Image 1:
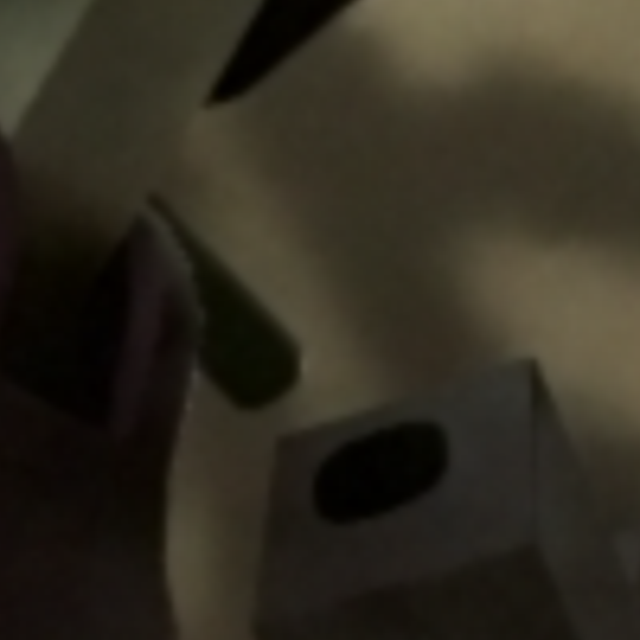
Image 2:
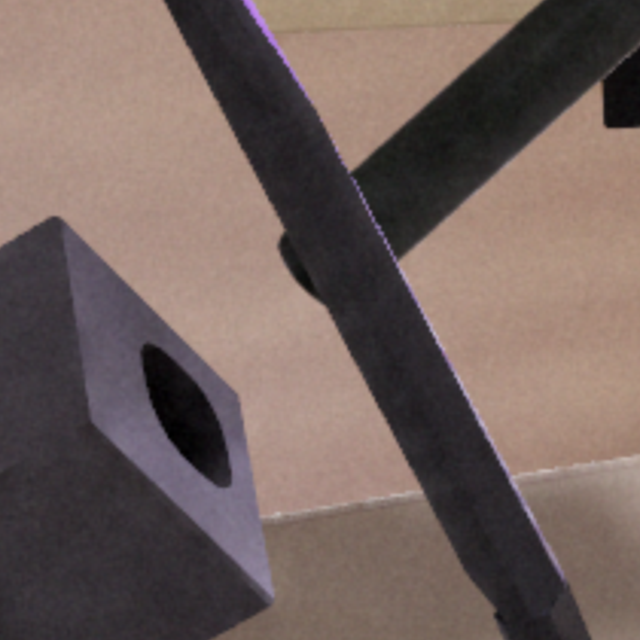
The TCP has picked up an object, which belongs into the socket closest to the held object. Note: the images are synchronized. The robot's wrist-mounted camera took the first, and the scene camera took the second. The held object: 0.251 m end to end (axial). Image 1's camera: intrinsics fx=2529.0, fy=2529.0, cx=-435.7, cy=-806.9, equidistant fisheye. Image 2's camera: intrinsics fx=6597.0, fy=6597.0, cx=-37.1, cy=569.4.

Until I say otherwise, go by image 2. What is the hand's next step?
Tilt the object's back end 12° toward the bottom of the picture and 9° toward the viewer, pivoting on its leading end. Move the object 5.0 mm toward the bottom of the picture. Then push it straight in.
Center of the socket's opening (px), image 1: (381, 470)
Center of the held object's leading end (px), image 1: (275, 384)
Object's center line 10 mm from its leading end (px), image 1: (207, 312)
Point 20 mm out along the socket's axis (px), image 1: (302, 304)
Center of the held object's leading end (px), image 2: (302, 282)
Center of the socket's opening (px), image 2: (186, 415)
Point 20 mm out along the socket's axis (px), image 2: (380, 304)
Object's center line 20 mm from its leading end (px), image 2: (476, 125)
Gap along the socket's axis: 14.4 mm
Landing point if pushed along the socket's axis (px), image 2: (163, 362)
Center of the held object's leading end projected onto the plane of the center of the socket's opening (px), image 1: (332, 502)
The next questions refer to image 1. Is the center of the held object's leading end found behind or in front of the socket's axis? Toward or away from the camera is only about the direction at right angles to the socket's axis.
In front
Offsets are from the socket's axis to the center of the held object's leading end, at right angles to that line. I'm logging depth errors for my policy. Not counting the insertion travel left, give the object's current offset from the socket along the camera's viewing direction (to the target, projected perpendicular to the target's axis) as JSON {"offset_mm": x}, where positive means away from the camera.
{"offset_mm": -1.3}
